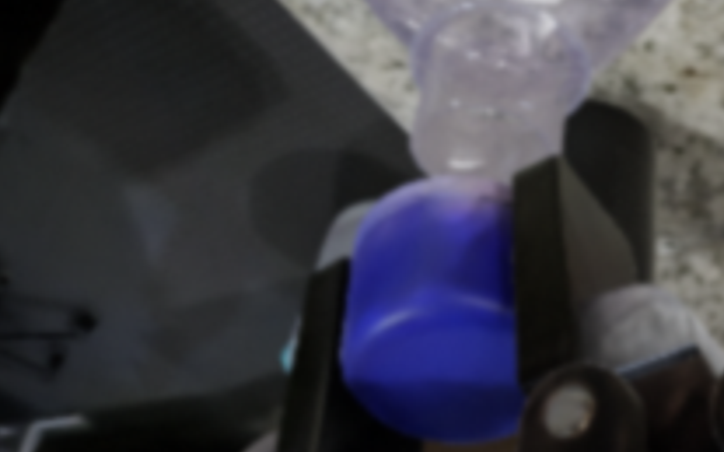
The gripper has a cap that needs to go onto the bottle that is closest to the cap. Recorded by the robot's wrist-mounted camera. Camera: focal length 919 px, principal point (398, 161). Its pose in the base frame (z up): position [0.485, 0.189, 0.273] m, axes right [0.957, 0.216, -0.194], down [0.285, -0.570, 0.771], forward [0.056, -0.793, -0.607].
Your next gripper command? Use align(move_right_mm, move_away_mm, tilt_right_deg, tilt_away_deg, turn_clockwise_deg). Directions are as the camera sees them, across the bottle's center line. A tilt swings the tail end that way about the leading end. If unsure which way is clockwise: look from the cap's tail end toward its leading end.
align(1.1, 4.3, -6, 14, 0)

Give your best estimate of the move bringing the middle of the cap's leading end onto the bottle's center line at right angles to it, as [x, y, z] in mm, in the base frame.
[1.9, -4.0, 0.0]

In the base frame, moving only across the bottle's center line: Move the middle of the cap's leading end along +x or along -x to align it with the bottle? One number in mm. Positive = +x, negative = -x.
2

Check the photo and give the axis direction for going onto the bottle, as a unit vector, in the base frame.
[0.00, 0.00, -1.00]
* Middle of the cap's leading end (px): (457, 255)
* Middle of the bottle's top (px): (483, 152)
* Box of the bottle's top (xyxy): [409, 100, 560, 198]
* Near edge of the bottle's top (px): (493, 101)
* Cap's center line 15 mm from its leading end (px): (455, 332)
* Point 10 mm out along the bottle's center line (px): (475, 200)
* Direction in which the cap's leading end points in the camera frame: [0.07, -0.61, 0.79]

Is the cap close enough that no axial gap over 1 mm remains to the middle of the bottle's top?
No
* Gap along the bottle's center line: 23 mm
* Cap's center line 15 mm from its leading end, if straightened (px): (440, 346)
